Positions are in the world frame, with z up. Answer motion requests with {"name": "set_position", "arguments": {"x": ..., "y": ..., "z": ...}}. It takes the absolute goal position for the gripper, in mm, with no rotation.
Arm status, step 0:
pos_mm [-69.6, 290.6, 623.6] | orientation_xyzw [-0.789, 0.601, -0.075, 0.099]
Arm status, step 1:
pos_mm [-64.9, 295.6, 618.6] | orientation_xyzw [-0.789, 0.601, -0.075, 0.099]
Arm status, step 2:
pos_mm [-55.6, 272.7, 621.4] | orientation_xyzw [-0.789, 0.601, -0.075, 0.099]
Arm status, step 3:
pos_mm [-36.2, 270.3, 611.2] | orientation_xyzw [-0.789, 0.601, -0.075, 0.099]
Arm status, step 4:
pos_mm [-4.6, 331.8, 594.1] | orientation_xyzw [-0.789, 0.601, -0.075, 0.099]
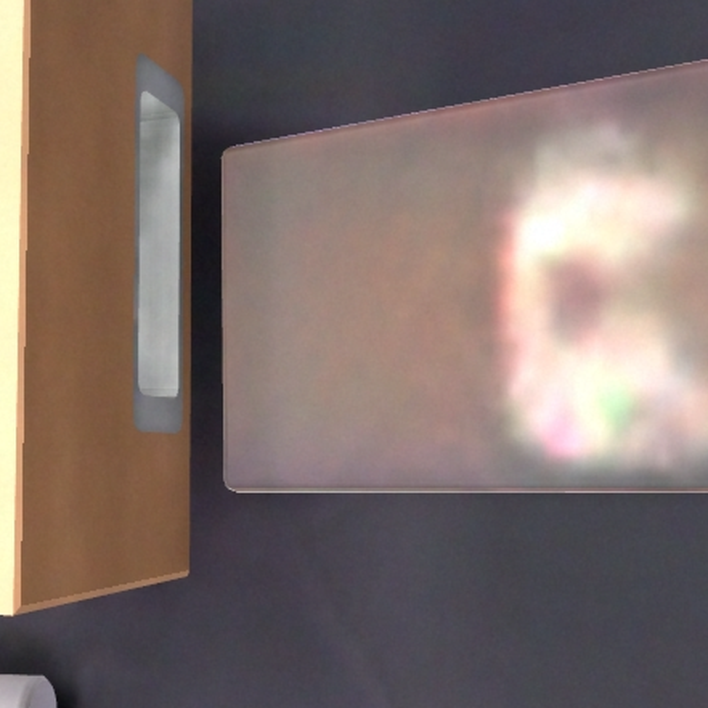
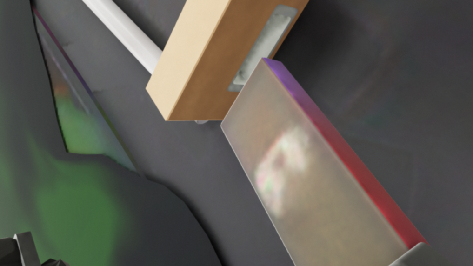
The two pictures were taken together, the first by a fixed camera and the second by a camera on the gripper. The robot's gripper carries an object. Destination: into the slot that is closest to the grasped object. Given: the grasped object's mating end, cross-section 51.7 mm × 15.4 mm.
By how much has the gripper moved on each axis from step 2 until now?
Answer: [51.0, 59.1, -27.3]
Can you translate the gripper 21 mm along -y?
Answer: {"name": "set_position", "arguments": {"x": -4.6, "y": 310.8, "z": 594.1}}
